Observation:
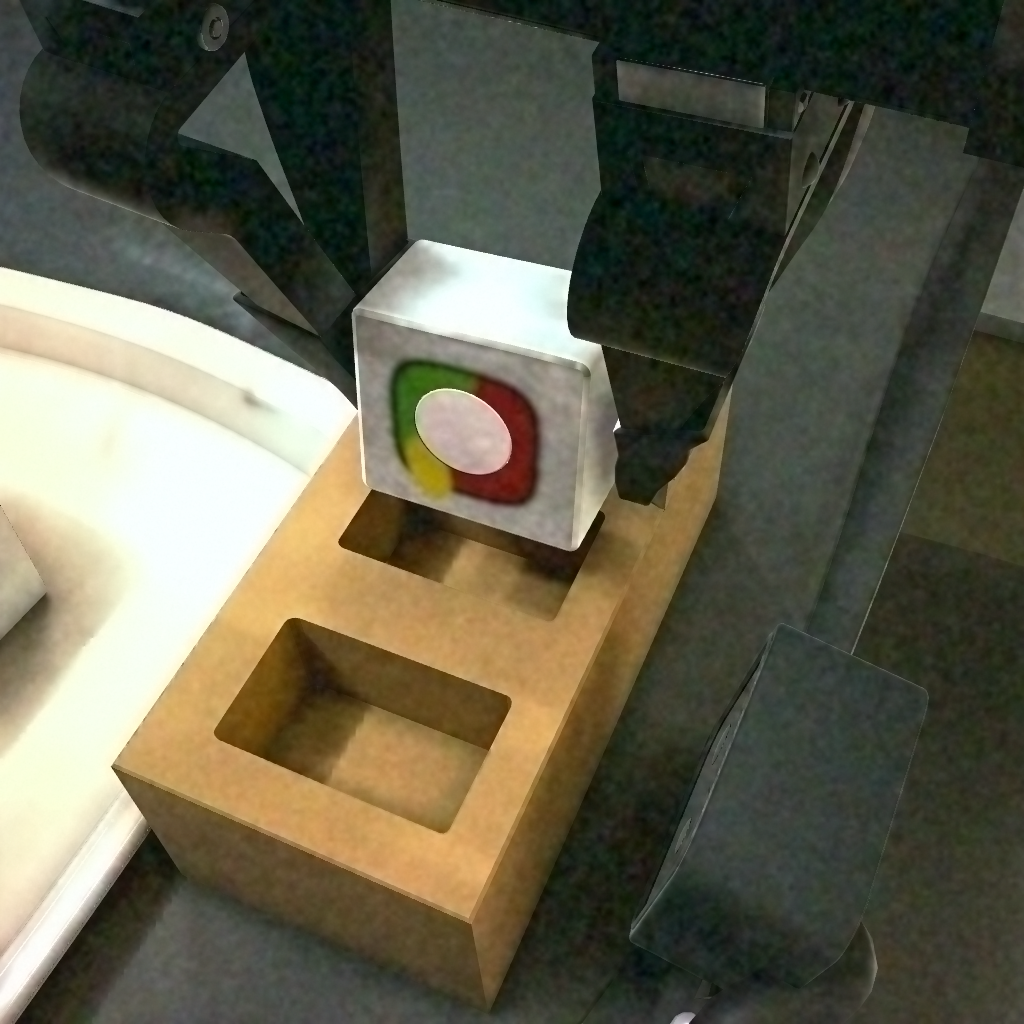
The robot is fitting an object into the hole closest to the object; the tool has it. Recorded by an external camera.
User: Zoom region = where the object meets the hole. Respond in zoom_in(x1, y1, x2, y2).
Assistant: zoom_in(280, 210, 810, 740)
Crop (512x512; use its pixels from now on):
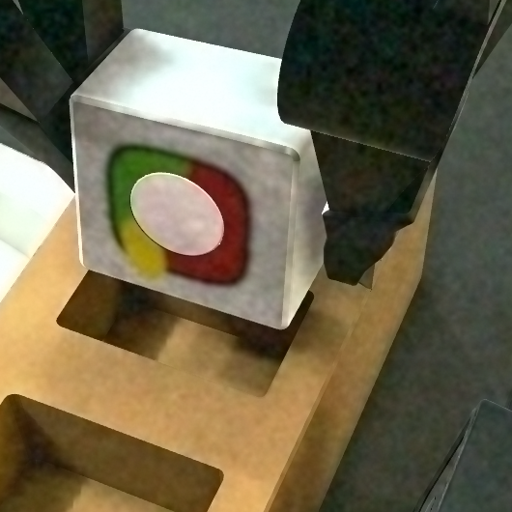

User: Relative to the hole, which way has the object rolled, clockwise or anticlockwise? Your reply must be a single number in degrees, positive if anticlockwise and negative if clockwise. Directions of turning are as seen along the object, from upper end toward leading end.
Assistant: 1

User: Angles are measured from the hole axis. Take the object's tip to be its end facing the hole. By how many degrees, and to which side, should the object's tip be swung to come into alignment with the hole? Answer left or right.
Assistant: 4 degrees, right

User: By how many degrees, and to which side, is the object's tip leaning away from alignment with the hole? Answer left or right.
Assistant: 4 degrees, left

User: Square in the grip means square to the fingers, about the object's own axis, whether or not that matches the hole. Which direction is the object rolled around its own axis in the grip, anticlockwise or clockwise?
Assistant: anticlockwise

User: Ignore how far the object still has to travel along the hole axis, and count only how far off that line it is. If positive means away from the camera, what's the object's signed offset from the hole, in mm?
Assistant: +0.8 mm

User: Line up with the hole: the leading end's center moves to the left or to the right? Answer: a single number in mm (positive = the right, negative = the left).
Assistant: -4.3

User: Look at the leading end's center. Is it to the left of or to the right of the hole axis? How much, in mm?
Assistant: right, 4.3 mm

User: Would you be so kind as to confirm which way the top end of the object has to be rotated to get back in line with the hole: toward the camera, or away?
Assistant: Toward

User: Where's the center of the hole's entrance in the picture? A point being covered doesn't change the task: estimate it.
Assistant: (185, 308)

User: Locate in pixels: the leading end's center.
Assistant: (205, 262)

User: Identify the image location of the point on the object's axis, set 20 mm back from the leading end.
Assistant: (206, 168)

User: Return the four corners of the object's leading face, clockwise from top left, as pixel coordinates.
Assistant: (133, 197), (330, 254), (286, 335), (78, 269)

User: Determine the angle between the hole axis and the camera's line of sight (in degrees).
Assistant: 37°

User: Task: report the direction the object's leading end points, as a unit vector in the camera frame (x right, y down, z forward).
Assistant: [-0.02, 0.72, 0.69]

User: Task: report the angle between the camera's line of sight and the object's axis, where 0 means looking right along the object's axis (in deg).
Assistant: 48°

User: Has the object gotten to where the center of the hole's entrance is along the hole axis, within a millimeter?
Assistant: no

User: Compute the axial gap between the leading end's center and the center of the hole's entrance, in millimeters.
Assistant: 11.4 mm

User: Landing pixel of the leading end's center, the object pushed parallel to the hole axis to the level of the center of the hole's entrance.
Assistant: (208, 302)

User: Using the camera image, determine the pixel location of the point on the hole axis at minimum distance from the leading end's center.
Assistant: (181, 268)
